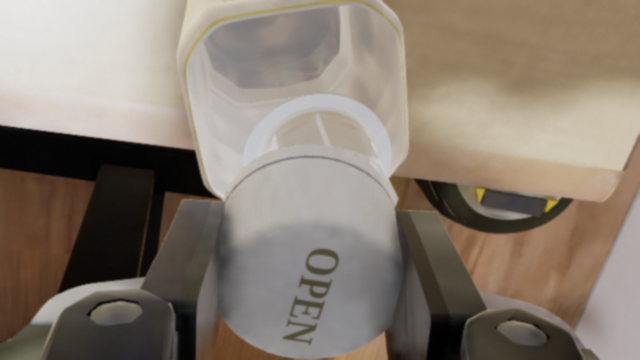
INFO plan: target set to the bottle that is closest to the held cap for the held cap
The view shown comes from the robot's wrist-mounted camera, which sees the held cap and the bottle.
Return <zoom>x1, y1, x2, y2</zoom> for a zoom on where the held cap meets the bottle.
<zoom>150, 20, 490, 360</zoom>
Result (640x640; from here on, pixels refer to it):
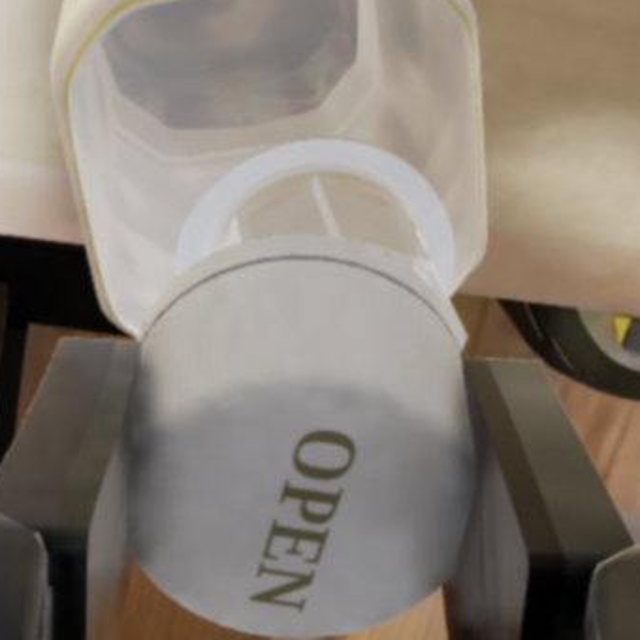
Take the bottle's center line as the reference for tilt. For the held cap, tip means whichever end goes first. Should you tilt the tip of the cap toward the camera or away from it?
away
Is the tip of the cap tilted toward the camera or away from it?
toward
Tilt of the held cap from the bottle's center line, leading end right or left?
right
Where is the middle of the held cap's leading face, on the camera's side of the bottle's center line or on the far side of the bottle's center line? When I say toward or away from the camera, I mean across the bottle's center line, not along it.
camera's side
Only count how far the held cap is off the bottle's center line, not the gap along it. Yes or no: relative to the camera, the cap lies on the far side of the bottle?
No
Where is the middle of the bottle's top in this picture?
(343, 351)
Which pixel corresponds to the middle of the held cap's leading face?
(298, 371)
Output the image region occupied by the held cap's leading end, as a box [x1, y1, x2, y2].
[135, 231, 460, 492]
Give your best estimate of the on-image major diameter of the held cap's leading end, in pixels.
325 px
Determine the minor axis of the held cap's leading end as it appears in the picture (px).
259 px
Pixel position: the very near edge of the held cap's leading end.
(253, 234)
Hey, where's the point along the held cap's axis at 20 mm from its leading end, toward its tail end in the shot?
(300, 516)
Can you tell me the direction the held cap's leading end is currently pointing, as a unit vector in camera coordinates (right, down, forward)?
[-0.02, -0.55, 0.84]
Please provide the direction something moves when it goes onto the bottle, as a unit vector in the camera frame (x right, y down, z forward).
[-0.14, -0.45, 0.88]
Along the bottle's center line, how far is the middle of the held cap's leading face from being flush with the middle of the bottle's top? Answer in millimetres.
7.7 mm
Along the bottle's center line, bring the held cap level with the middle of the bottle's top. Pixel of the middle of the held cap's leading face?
(288, 333)
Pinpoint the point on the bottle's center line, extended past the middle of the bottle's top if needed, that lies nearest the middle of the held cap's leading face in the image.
(356, 389)
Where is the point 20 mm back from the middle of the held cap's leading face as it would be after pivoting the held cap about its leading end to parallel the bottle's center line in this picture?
(329, 494)
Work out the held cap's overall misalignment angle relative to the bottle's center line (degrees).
9°
